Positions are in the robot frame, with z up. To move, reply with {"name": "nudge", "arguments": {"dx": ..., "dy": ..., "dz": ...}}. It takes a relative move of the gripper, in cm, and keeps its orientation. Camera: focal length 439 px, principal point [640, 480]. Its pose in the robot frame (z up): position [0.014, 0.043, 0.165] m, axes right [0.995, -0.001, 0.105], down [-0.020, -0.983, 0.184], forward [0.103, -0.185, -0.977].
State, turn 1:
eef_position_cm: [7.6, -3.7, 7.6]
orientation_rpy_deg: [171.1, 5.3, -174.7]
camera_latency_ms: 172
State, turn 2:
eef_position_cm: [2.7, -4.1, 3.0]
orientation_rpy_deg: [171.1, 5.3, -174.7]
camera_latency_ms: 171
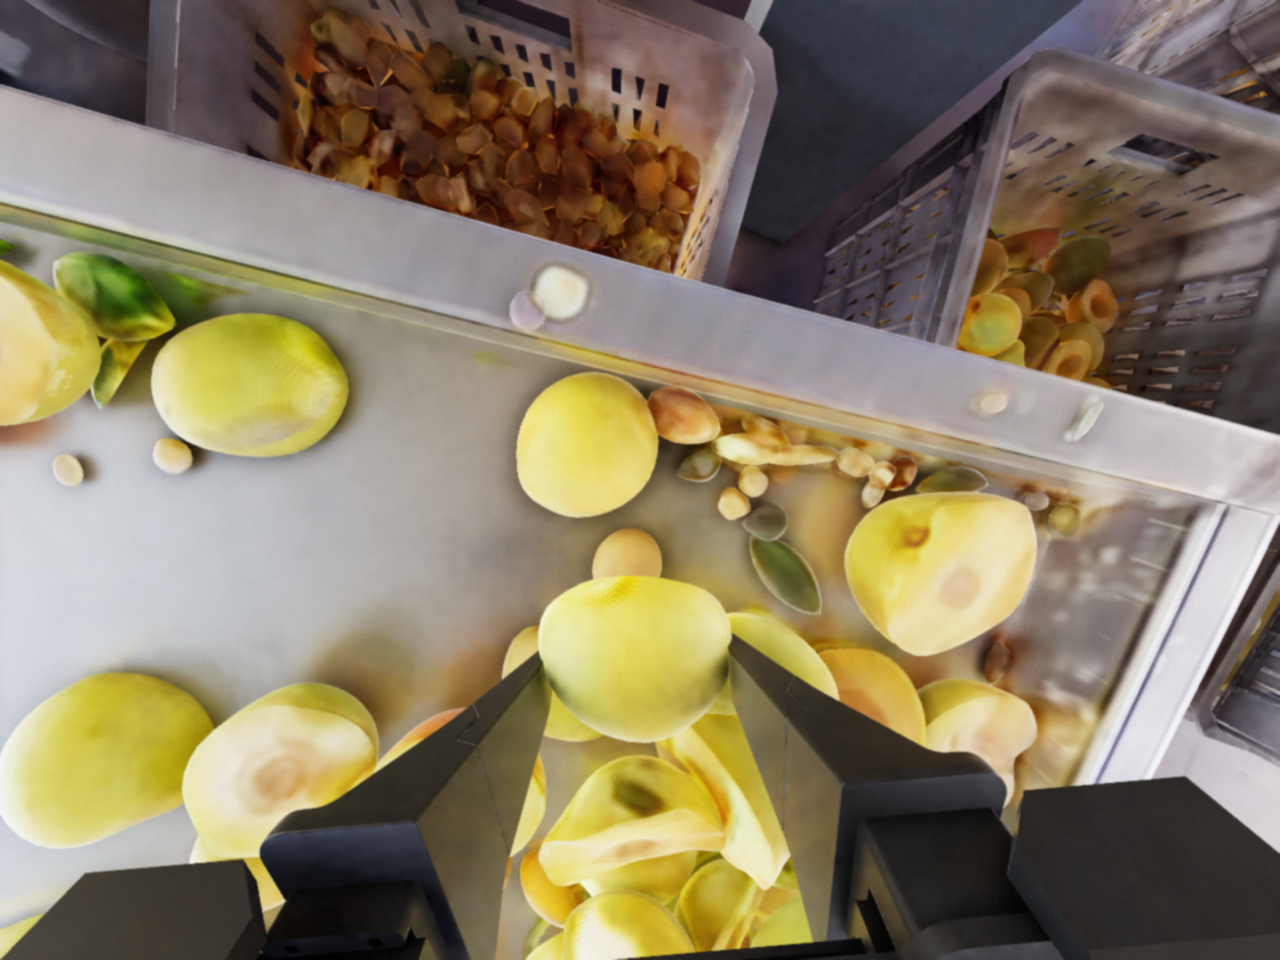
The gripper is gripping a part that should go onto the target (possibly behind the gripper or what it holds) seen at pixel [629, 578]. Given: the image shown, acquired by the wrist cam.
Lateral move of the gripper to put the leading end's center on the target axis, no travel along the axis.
{"name": "nudge", "arguments": {"dx": 0.1, "dy": 0.7, "dz": 0.0}}

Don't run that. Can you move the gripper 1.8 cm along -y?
{"name": "nudge", "arguments": {"dx": 0.0, "dy": -1.8, "dz": 0.0}}
